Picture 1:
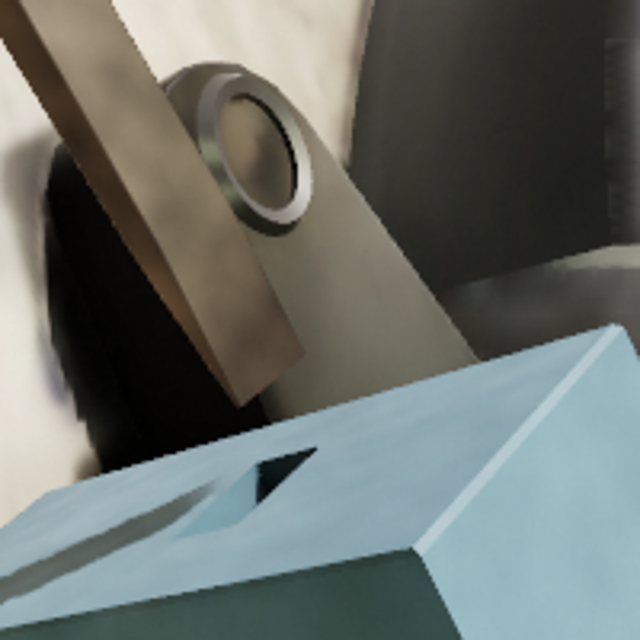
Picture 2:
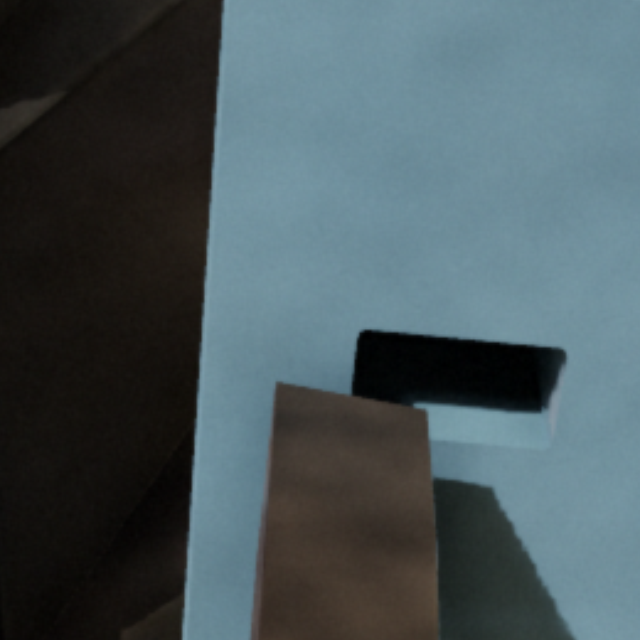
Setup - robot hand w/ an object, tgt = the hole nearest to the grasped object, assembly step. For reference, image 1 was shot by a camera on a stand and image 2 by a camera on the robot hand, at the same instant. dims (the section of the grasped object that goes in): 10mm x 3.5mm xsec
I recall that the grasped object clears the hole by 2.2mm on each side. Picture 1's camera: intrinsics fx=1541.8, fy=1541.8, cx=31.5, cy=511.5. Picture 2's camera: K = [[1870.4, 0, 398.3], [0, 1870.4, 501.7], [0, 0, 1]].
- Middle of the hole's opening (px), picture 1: (246,492)
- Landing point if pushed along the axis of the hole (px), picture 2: (352,353)
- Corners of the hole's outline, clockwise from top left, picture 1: (170,541), (255,463), (322,444), (236,525)
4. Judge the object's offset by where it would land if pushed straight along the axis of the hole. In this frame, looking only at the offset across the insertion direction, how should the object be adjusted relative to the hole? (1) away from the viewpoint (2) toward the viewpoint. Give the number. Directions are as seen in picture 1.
2
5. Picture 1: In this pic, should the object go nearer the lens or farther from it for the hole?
Nearer
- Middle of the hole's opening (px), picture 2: (456,390)
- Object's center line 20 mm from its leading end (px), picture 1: (155,186)
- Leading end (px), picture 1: (272,380)
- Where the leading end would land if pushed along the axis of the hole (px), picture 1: (307,448)
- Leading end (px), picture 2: (351,399)
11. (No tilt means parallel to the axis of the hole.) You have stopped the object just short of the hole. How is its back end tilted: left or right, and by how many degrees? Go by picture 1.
Left, 3°
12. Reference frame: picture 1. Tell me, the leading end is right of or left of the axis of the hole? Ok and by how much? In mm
Right, 6 mm
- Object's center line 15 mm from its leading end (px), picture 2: (347,534)
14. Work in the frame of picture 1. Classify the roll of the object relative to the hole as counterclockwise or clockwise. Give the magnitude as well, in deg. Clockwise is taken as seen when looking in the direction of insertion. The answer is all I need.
Clockwise, 6 deg
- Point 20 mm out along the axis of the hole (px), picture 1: (140,291)
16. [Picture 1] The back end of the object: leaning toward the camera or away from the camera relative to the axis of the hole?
Away
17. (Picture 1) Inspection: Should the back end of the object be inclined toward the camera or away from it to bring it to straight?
The back end should be inclined 3° toward the camera.
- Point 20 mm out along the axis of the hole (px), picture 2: (470,542)
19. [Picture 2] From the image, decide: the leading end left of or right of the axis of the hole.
Left
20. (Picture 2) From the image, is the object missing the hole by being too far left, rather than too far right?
Yes
